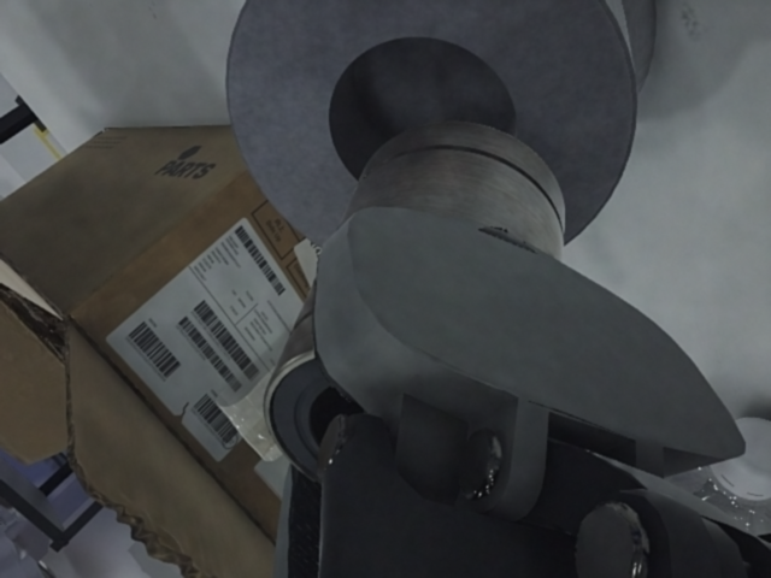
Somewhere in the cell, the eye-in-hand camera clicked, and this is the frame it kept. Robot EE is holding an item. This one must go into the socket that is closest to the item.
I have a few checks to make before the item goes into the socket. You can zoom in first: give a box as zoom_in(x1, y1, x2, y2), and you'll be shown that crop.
zoom_in(280, 0, 720, 440)
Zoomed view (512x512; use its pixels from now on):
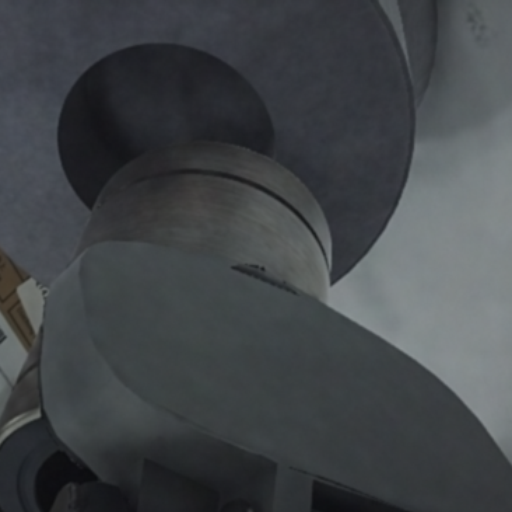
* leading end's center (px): [207, 249]
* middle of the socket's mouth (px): [164, 152]
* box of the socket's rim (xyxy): [57, 43, 276, 243]
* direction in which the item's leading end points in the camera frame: [0.22, -0.66, 0.72]
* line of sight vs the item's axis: 37°
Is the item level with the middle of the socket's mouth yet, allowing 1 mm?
no
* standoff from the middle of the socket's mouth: 31.2 mm
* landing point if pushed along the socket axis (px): [222, 174]
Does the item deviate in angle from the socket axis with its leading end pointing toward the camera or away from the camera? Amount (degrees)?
toward, 1°
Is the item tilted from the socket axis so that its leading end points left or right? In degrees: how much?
right, 1°
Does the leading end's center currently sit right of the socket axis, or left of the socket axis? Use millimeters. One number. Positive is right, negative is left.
+15.0
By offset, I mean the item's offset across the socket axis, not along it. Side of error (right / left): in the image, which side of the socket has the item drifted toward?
Right
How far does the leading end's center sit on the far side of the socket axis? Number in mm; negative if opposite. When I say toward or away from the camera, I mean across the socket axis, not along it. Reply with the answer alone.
+2.2
